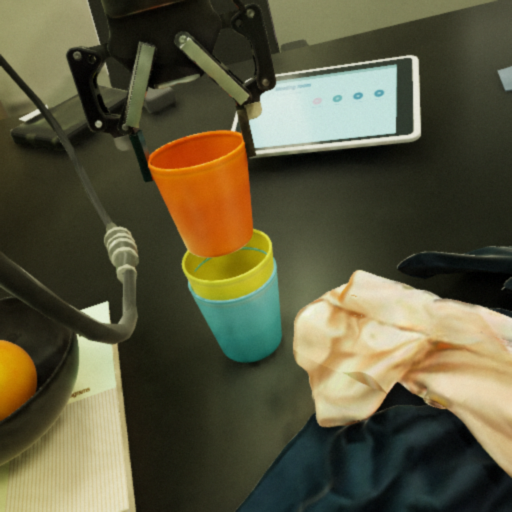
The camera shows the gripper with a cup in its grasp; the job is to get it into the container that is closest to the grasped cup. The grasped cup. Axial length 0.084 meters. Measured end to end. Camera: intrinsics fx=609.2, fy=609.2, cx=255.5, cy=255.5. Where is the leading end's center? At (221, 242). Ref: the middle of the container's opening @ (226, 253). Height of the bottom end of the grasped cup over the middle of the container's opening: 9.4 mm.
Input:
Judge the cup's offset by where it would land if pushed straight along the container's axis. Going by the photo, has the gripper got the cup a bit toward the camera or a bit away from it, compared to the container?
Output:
A bit away from the camera, 3 mm.

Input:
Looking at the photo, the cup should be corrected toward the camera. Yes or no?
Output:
Yes

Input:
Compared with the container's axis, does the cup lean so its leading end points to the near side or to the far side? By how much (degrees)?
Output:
near side, 4.7 degrees

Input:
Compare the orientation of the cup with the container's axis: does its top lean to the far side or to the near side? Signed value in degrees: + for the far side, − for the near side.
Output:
4.7

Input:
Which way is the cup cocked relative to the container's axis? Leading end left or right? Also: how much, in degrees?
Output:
left, 1.4 degrees

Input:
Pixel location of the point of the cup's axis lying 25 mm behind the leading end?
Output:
(213, 216)

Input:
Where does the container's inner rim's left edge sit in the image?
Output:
(184, 265)

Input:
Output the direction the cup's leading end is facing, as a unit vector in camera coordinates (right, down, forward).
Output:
[0.20, 0.85, 0.48]

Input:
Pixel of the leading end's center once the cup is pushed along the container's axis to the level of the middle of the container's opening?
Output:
(223, 251)
